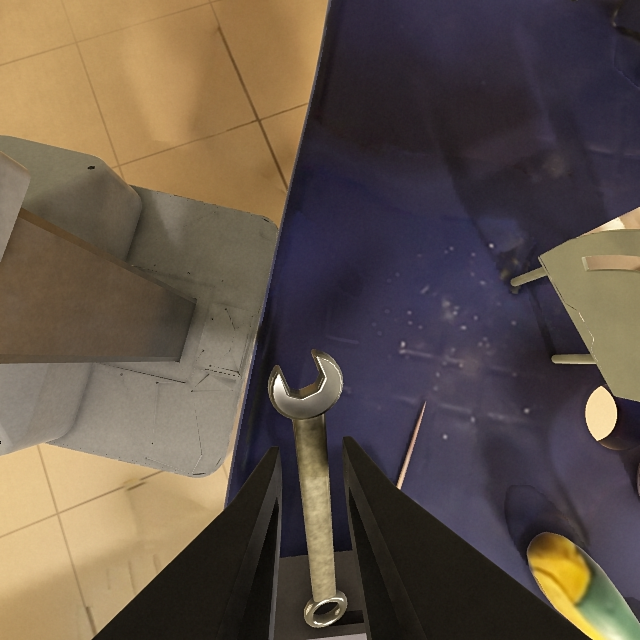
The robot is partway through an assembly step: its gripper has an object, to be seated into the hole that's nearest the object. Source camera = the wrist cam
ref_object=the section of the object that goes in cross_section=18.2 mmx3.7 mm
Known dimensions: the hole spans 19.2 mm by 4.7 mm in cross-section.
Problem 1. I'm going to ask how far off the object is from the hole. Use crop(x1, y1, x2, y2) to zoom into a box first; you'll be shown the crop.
crop(250, 490, 400, 640)
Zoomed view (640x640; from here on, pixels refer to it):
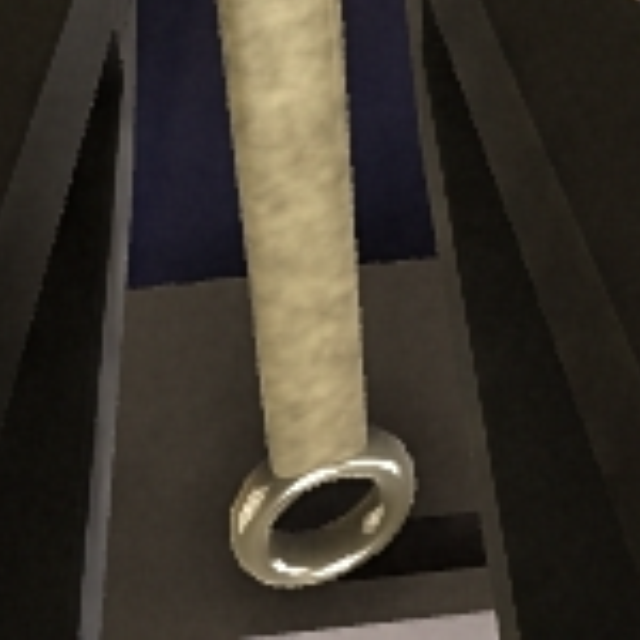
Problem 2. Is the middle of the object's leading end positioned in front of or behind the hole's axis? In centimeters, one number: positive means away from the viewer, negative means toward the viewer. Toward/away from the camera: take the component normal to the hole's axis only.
-0.2
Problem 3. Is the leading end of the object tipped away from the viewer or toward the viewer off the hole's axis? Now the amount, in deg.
away, 1°
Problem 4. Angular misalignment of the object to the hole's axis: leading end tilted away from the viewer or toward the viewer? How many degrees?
away, 1°
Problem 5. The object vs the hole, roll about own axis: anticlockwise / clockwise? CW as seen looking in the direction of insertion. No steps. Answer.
anticlockwise
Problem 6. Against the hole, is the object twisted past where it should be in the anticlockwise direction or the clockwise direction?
anticlockwise
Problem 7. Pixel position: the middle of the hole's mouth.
(418, 545)
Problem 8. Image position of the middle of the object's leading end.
(328, 564)
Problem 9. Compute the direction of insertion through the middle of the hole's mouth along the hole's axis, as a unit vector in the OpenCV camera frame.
[0.08, 0.94, 0.33]
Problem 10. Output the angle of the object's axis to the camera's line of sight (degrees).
27°
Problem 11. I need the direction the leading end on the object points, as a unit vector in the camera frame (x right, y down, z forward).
[0.06, 0.94, 0.34]
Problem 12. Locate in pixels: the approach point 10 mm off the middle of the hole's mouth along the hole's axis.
(413, 479)
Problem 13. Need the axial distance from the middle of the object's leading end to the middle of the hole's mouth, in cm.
0.2 cm
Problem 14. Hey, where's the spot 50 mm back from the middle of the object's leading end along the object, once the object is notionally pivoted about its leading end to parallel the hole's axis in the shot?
(287, 194)
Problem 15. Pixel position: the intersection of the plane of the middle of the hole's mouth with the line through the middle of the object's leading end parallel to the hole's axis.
(330, 579)
